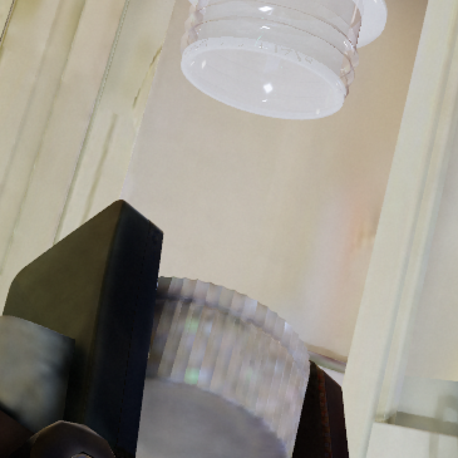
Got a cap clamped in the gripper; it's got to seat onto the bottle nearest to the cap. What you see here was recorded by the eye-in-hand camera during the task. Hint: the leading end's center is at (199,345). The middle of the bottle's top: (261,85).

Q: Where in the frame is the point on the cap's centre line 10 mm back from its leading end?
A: (181,409)

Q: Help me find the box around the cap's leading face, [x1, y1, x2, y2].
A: [91, 274, 310, 406]

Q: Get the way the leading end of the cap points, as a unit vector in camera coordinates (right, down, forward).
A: [0.21, -0.73, 0.65]

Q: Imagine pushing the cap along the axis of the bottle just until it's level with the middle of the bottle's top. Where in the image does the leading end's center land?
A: (268,78)

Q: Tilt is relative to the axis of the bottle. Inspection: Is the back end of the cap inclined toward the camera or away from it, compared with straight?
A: The back end is inclined 26° toward the camera.

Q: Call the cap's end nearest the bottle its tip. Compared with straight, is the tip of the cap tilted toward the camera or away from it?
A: The tip is tilted 26° away from the camera.

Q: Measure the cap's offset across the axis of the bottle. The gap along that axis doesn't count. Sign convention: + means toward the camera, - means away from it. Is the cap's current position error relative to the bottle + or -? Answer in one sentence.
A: The error is +.
